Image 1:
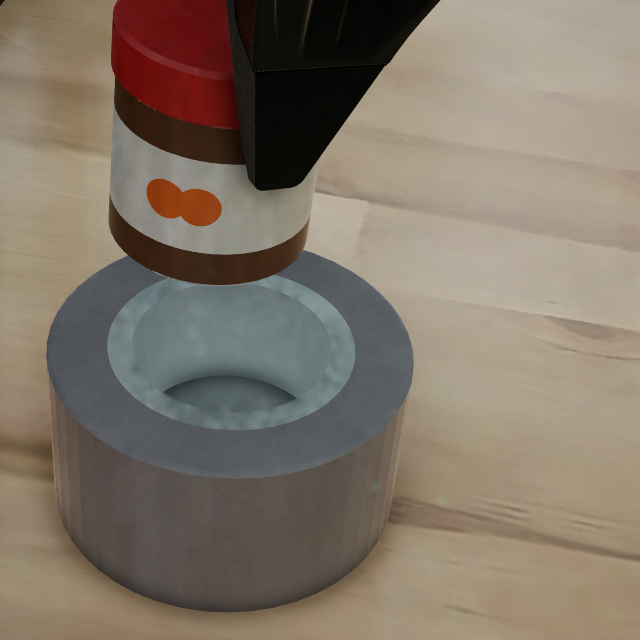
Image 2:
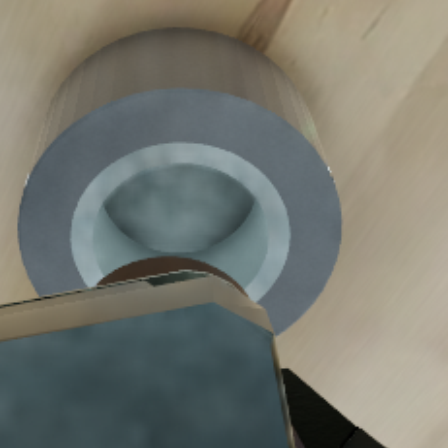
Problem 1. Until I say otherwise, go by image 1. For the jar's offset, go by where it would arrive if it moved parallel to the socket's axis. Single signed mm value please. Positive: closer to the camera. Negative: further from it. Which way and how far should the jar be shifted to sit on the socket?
2.1
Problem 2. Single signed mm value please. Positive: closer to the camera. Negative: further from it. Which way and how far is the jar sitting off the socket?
-2.1
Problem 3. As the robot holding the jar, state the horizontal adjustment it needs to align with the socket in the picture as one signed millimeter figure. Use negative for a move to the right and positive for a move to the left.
-6.6 mm
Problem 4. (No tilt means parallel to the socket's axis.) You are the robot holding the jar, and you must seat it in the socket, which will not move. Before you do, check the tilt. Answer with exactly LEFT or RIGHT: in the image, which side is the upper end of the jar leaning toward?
RIGHT
